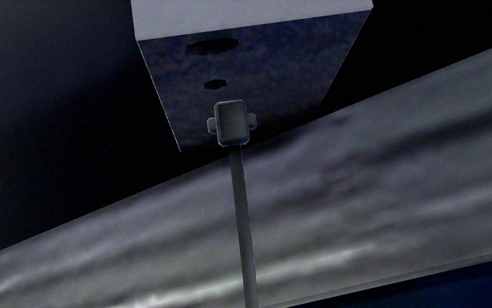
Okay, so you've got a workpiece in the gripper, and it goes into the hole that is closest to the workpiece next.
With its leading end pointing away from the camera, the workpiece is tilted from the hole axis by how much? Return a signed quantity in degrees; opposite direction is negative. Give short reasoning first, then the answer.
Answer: If it were straight, the workpiece would be seen about 70° from end-on
It's seen about 77° from end-on
Its rear end leans 77 - 70 = 7° away from the camera, so its leading end points towards the camera
Final answer: -7
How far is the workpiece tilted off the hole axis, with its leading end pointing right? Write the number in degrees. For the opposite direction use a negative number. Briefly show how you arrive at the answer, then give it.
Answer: Leading end at (229, 102)
30 mm back along its center line: (238, 237)
If it were straight, that would be at (252, 235)
The difference has a component of 13.3 px left
At about 4.67 px/mm, that's 13.3 / 4.67 = 2.8 mm
Its rear end leans asin(2.8 / 30) = 5° that way, so its leading end points right
Final answer: 5
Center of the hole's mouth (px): (213, 47)
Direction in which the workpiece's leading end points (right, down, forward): [-0.07, -0.99, 0.11]
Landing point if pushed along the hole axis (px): (219, 44)
